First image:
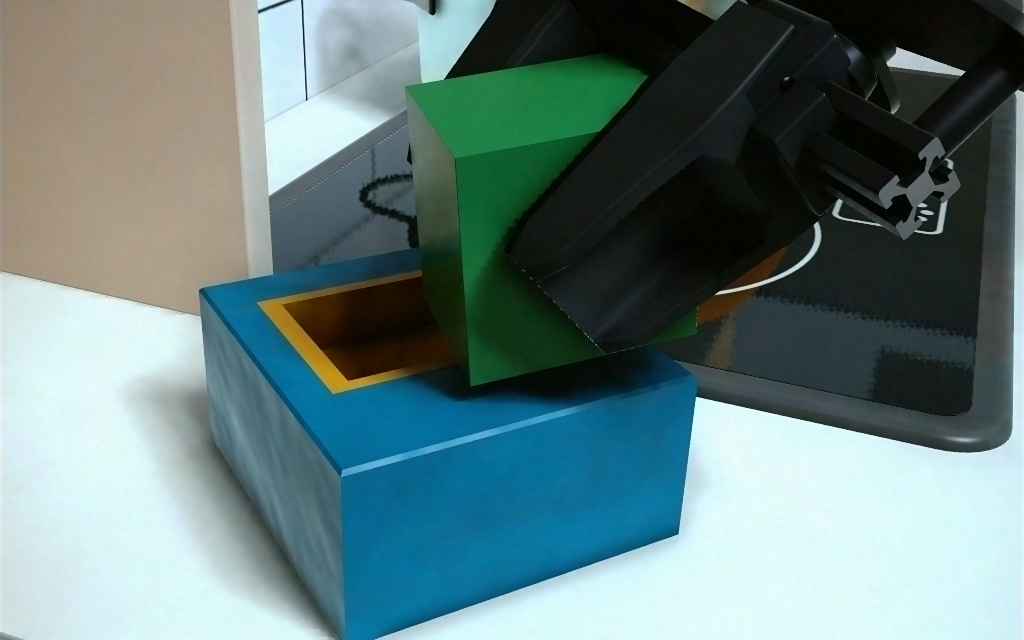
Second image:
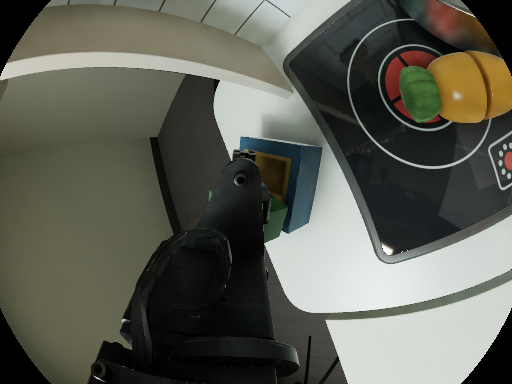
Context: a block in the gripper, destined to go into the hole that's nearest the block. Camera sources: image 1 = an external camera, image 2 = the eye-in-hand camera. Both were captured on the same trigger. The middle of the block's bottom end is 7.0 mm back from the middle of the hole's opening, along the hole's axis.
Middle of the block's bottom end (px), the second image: (266, 208)
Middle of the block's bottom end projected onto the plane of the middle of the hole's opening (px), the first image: (553, 354)
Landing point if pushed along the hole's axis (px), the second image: (272, 206)
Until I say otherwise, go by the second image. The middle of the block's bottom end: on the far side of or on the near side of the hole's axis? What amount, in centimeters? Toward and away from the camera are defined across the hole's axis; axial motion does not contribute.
Near side, 0.28 cm
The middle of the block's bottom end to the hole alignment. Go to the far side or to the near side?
Far side
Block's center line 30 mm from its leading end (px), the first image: (552, 146)
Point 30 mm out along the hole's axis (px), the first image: (424, 150)
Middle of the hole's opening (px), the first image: (423, 316)
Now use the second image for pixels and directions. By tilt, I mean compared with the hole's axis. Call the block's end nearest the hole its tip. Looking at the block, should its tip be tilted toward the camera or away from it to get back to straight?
away
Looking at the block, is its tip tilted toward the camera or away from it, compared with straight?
toward
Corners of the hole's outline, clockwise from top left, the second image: (247, 152), (286, 161), (281, 201), (244, 186)
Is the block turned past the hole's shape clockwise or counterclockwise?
clockwise
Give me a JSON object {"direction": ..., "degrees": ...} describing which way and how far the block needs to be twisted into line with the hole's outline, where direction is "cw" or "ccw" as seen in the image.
{"direction": "ccw", "degrees": 11}
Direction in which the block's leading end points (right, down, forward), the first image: [0.04, 0.83, 0.56]
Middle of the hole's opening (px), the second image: (263, 175)
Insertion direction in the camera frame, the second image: [0.71, -0.15, 0.69]
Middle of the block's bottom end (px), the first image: (556, 316)
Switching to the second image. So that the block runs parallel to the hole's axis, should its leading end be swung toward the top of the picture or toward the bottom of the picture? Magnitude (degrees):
0 degrees
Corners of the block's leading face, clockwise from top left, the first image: (424, 299), (629, 255), (696, 334), (470, 386)
